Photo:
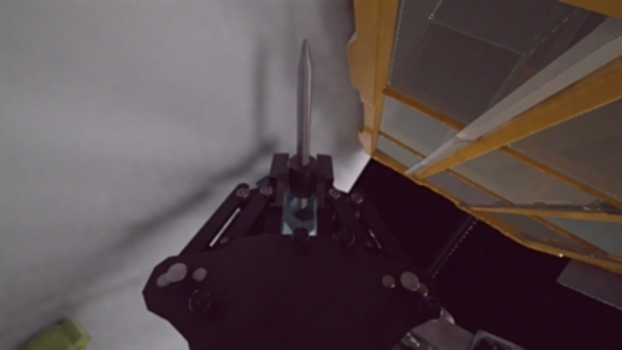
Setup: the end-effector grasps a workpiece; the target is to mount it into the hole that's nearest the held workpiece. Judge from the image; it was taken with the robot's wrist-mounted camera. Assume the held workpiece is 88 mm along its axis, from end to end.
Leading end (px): (301, 206)
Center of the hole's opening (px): (305, 206)
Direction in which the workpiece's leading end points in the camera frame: [-0.04, 0.73, 0.68]
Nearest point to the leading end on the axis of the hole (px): (305, 206)
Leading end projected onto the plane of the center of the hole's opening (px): (301, 207)
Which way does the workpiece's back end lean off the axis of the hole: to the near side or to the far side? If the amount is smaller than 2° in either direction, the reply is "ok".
Far side
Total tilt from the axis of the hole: 17.6°
